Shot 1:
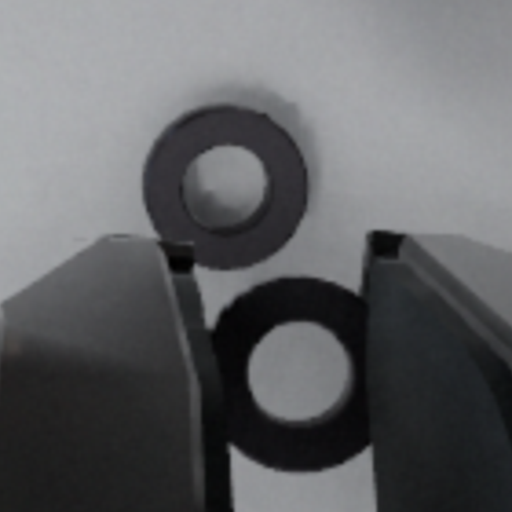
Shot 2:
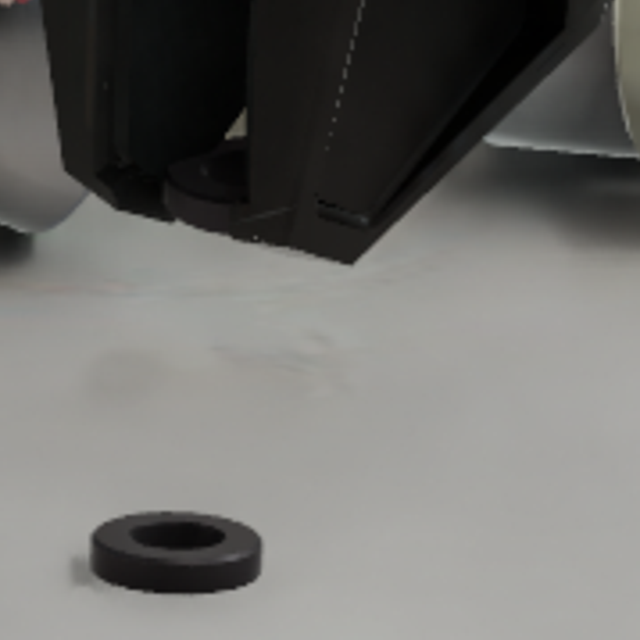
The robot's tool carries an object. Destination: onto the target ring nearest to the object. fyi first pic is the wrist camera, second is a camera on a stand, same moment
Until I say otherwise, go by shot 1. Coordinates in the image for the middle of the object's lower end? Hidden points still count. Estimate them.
[296, 369]
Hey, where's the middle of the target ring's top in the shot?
[227, 189]
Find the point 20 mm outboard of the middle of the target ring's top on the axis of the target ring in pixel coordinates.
[286, 267]
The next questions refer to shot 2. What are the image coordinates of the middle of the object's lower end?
[250, 204]
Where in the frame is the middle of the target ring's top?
[176, 535]
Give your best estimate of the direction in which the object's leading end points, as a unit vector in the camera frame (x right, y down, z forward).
[0.01, 0.88, 0.47]
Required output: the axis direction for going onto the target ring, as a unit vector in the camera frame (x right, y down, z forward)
[-0.03, 0.94, 0.33]
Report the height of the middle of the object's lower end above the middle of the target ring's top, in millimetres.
17.6 mm
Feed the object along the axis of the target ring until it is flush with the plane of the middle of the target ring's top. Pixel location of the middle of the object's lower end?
[240, 513]
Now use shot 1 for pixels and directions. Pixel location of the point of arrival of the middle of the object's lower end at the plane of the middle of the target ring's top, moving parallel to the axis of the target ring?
[243, 287]
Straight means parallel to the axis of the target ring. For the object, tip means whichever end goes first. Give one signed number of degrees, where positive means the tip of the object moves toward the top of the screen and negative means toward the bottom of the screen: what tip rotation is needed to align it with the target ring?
7
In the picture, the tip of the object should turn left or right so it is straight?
left
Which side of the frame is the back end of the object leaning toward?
Left
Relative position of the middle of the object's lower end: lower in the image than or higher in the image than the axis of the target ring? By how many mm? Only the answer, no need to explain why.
lower, 5.6 mm
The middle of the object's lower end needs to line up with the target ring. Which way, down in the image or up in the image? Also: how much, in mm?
up, 5.6 mm
